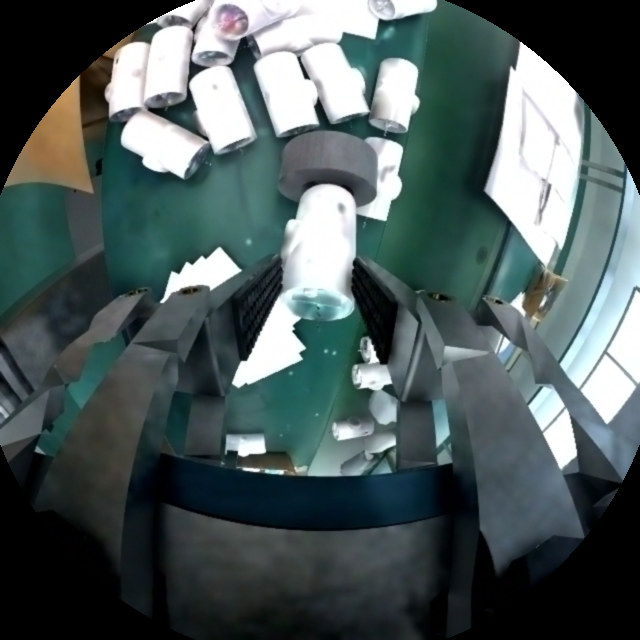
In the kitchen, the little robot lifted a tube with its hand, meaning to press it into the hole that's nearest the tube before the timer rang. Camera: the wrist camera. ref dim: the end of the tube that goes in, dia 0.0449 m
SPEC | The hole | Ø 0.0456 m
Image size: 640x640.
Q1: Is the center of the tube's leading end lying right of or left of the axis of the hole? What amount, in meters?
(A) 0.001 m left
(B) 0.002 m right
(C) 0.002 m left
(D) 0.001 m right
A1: B
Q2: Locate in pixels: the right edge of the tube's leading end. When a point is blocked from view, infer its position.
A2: (354,207)
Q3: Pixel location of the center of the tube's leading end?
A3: (328,204)
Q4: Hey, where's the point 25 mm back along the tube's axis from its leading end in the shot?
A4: (325,225)
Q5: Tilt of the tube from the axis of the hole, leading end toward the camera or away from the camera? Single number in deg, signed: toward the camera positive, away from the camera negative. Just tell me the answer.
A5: -28.7
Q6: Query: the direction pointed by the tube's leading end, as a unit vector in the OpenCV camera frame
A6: [0.10, -0.92, 0.38]
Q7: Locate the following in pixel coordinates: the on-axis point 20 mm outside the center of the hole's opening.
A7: (324,213)
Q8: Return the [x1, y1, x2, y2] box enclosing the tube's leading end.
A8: [301, 182, 355, 223]
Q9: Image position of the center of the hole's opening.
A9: (327,192)
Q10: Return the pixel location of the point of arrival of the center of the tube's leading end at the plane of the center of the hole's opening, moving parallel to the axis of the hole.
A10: (329,188)
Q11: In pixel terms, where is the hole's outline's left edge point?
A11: (300,190)
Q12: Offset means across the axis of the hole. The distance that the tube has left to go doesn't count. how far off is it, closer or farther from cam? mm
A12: closer, 8 mm
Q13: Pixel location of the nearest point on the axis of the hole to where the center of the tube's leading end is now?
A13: (325,207)
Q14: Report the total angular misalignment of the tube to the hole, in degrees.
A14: 28.7
